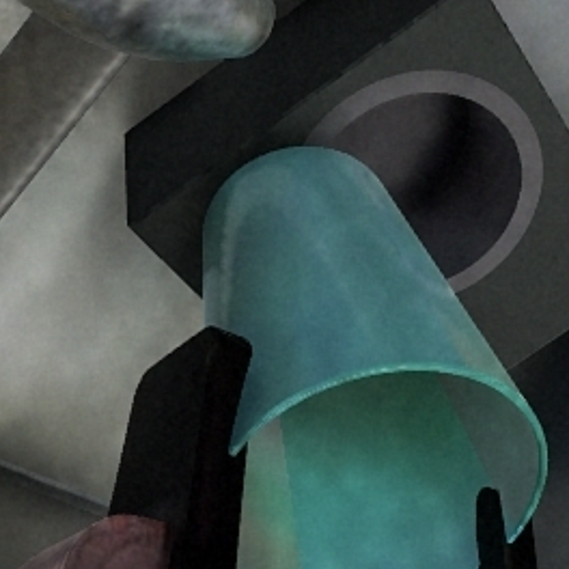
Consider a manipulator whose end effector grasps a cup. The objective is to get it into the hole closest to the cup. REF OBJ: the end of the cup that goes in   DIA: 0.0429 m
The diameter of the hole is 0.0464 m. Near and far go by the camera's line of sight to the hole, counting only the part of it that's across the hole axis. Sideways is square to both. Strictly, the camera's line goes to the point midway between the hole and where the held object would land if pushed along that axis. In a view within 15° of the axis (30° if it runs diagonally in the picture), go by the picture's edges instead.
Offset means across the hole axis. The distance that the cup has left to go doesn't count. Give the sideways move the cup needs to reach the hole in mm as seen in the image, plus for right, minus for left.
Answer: +24 mm
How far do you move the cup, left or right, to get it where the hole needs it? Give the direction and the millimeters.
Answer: 24 mm right
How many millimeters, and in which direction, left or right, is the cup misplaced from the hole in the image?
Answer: 24 mm, left
